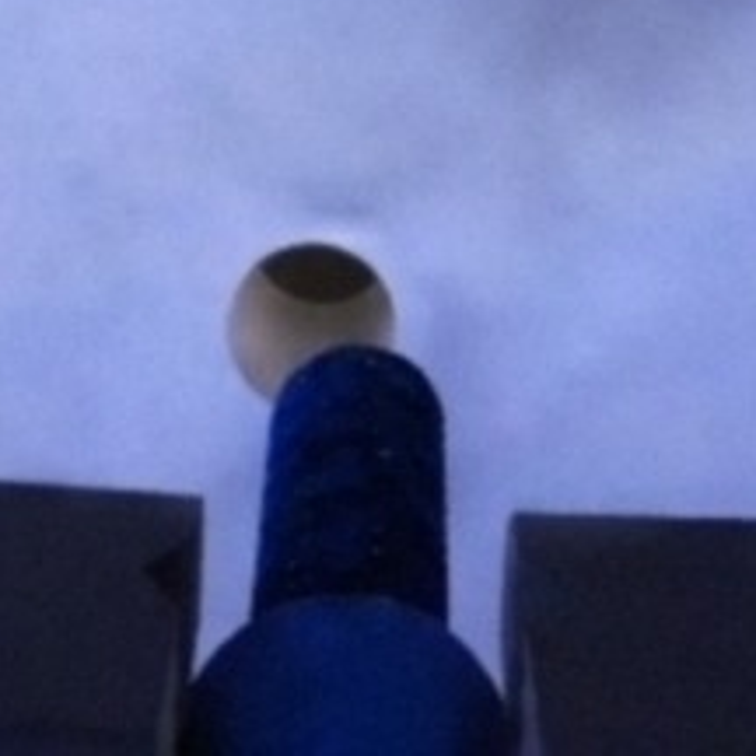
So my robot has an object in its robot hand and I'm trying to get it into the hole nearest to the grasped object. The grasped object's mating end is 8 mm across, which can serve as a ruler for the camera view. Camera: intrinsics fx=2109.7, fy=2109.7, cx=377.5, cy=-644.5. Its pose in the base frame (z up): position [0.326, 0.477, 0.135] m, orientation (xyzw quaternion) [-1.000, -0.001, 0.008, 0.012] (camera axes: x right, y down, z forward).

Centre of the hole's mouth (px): (312, 328)
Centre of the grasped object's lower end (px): (357, 419)
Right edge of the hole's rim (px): (395, 335)
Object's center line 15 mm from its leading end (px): (348, 648)
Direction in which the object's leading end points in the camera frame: [0.01, -0.11, 0.99]
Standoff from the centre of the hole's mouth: 15.3 mm
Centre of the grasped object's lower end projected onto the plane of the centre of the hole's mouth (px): (364, 283)
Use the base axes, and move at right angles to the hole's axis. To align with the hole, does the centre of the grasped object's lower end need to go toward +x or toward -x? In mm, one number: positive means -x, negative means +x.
+2.8
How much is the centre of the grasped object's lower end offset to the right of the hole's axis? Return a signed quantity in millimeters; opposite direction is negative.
+2.6
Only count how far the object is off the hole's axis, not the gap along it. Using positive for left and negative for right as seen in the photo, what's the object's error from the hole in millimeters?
-2.6 mm
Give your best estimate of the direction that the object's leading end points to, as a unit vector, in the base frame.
[0.00, 0.13, -0.99]
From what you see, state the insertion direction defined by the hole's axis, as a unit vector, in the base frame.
[0.00, 0.00, -1.00]
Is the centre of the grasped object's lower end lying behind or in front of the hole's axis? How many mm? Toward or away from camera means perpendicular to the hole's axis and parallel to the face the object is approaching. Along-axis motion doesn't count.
In front, 2.6 mm
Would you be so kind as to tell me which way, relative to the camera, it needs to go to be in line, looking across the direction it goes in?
Away from the camera
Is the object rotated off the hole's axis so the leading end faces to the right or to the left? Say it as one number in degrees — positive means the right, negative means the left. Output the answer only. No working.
-1
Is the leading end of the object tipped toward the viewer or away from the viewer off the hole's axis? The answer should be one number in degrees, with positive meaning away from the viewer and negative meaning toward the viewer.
-7
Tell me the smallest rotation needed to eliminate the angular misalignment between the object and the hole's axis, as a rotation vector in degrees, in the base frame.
[-7, 0, 0]
